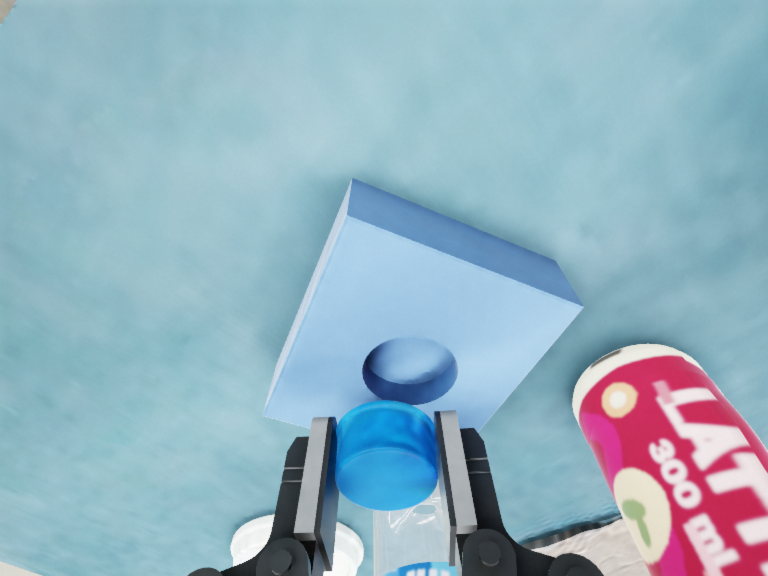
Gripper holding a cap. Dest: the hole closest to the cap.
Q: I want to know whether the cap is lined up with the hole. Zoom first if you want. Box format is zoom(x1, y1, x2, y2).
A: zoom(260, 280, 510, 530)
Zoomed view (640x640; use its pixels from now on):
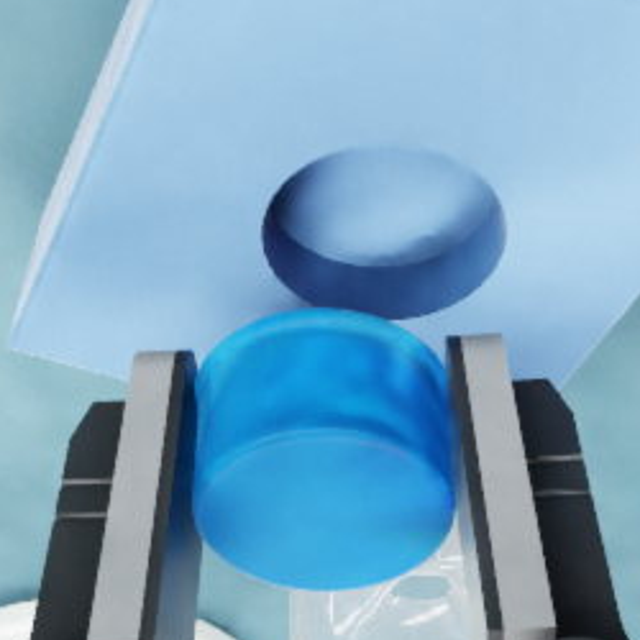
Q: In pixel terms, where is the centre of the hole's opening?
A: (384, 237)
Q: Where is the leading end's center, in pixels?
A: (322, 394)
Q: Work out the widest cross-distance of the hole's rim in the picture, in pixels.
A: 245 px
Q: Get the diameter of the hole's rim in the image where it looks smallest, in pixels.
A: 176 px
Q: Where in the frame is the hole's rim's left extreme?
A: (260, 241)
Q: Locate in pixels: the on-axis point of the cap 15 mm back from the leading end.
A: (324, 500)
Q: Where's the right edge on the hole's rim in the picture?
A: (507, 233)
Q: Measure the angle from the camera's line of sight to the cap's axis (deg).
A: 51°
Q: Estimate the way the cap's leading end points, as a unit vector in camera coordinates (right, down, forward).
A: [-0.01, -0.54, 0.84]
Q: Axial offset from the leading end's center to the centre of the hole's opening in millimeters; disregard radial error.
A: 20.8 mm
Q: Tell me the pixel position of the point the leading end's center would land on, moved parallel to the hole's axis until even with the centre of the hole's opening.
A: (321, 273)
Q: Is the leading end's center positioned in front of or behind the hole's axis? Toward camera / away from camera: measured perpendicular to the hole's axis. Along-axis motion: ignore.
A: behind
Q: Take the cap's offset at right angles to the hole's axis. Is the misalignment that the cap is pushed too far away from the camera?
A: Yes
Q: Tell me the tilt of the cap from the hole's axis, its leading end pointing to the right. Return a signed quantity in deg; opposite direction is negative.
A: -1
